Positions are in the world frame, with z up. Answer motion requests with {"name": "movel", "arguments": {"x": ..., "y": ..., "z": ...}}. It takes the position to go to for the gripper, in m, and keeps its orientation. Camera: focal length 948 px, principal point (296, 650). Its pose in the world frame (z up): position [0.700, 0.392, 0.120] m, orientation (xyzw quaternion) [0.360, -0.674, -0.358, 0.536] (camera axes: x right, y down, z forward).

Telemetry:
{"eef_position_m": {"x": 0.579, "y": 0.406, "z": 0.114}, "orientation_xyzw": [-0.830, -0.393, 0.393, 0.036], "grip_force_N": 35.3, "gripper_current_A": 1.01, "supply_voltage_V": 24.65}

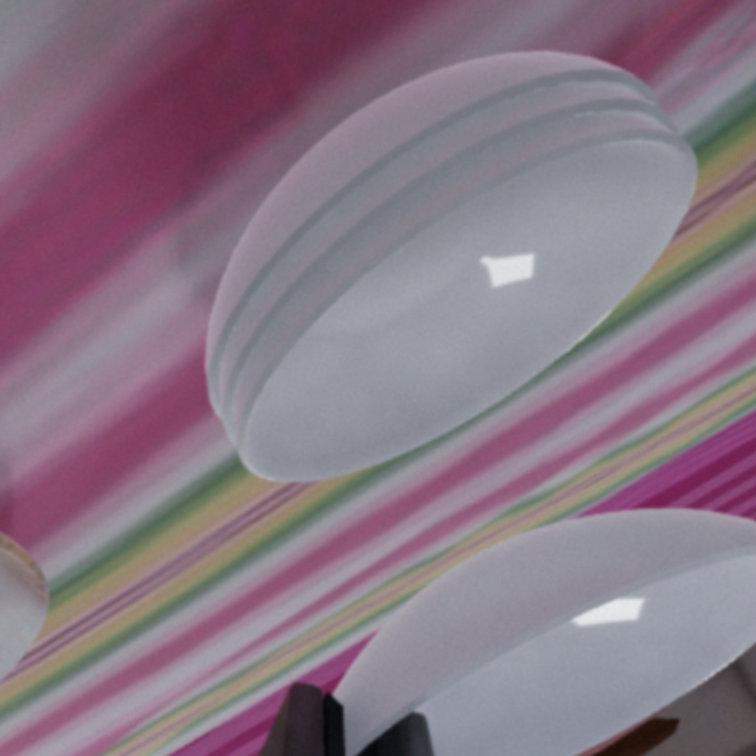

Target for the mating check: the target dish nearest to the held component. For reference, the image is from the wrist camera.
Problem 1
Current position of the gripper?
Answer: {"x": 0.579, "y": 0.406, "z": 0.114}

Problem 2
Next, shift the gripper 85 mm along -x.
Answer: {"name": "movel", "arguments": {"x": 0.494, "y": 0.406, "z": 0.114}}

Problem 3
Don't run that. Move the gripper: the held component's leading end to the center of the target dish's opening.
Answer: {"name": "movel", "arguments": {"x": 0.580, "y": 0.390, "z": 0.076}}

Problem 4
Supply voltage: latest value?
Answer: 24.65 V
